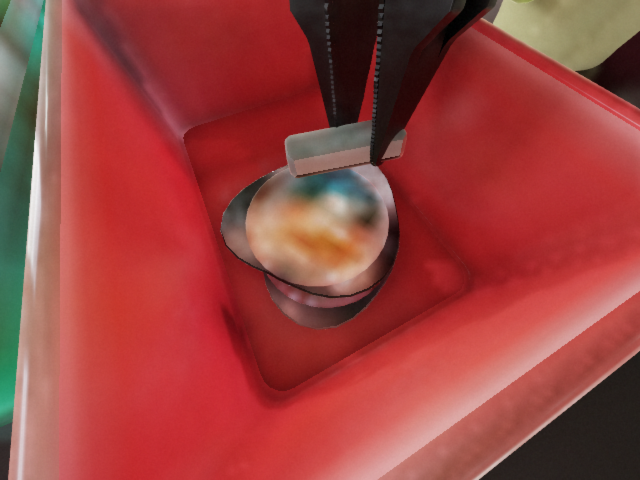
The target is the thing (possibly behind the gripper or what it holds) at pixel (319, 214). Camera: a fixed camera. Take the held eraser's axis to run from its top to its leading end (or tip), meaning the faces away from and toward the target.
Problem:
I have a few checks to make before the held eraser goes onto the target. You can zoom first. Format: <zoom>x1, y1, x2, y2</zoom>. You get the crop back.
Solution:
<zoom>210, 80, 490, 360</zoom>
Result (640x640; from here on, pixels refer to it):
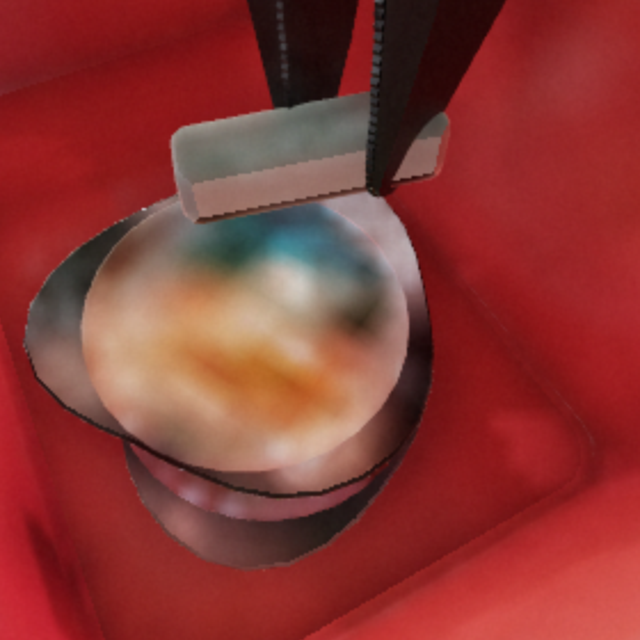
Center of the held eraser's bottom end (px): [306, 183]
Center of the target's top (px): [250, 306]
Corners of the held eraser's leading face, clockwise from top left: [181, 183], [411, 139], [443, 182], [188, 232]
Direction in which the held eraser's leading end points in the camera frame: [0.11, 0.60, 0.79]
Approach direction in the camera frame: [0.01, 0.42, 0.91]
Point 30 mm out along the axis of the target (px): [246, 158]
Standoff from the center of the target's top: 15 mm
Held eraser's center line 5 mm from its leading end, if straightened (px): [309, 155]
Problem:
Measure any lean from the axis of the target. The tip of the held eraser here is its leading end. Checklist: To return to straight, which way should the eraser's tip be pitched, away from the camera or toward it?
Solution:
The tip should be pitched 12° away from the camera.
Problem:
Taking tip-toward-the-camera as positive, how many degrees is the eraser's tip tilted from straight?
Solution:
12 degrees
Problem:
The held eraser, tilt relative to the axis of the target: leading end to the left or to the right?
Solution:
Right
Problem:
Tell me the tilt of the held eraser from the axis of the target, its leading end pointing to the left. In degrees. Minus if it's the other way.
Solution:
-6
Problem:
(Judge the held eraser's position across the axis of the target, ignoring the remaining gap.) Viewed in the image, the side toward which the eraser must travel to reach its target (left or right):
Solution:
Left
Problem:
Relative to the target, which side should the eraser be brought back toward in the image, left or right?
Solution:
Left
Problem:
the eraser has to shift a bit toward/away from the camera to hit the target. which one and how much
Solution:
toward, 12 mm
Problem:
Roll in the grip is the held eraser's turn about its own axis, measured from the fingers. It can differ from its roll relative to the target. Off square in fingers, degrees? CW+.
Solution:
+35°
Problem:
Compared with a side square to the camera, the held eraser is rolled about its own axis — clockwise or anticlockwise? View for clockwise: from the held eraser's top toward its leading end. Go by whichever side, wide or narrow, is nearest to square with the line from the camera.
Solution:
Anticlockwise
